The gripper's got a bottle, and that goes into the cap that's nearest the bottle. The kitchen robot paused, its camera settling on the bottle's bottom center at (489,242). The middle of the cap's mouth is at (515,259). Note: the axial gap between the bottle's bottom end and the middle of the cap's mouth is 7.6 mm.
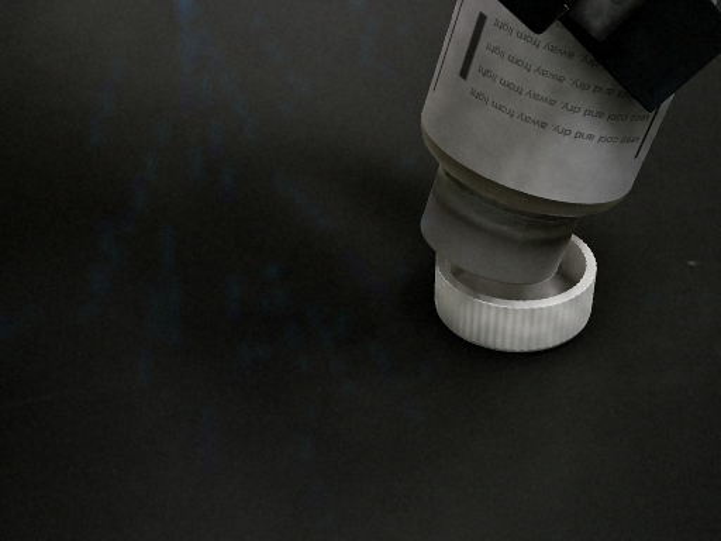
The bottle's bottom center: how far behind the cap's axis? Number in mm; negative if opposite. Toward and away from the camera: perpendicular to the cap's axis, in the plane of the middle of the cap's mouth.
-5

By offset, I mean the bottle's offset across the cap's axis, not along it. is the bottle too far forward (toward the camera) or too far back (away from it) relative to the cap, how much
too far forward, 5 mm

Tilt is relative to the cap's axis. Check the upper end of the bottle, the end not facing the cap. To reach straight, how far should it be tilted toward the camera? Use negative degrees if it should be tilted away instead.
5°

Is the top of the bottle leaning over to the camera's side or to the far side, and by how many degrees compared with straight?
To the far side, 5 degrees.

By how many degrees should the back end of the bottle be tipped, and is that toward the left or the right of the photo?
16°, toward the left.

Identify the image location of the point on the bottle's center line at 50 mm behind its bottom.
(563,50)

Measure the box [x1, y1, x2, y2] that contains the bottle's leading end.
[420, 203, 558, 285]

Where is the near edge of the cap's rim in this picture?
(513,301)

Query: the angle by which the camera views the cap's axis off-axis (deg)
56 degrees

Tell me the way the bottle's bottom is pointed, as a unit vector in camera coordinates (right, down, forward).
[-0.25, 0.81, 0.53]

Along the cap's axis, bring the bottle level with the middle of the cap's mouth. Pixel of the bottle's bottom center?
(487,268)

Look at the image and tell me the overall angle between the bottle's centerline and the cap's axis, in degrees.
16 degrees
